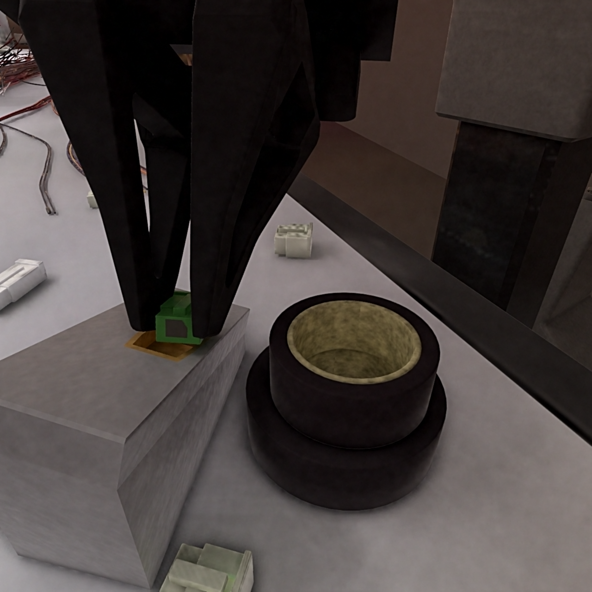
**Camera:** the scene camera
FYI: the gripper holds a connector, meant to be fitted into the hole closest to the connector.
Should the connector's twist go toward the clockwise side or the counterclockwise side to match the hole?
clockwise
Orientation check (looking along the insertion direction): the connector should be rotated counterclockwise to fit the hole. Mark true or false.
False
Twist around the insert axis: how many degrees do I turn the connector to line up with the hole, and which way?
6.6°, clockwise
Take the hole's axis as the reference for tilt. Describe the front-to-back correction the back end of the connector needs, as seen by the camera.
Leaning toward the camera
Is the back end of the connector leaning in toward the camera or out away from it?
away
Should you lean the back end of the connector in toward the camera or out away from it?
toward
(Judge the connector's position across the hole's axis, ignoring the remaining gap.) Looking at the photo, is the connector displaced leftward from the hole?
No
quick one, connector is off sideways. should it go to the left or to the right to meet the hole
to the left
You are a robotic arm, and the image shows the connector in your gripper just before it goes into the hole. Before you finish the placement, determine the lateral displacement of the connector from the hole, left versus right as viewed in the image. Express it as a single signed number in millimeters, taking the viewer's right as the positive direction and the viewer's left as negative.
+4.4 mm
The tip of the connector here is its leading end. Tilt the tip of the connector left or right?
Left
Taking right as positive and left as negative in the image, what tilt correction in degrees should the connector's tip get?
-9.9°
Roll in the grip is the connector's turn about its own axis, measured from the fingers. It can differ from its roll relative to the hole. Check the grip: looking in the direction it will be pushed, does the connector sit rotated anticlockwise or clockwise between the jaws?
It sits rotated anticlockwise between the jaws.
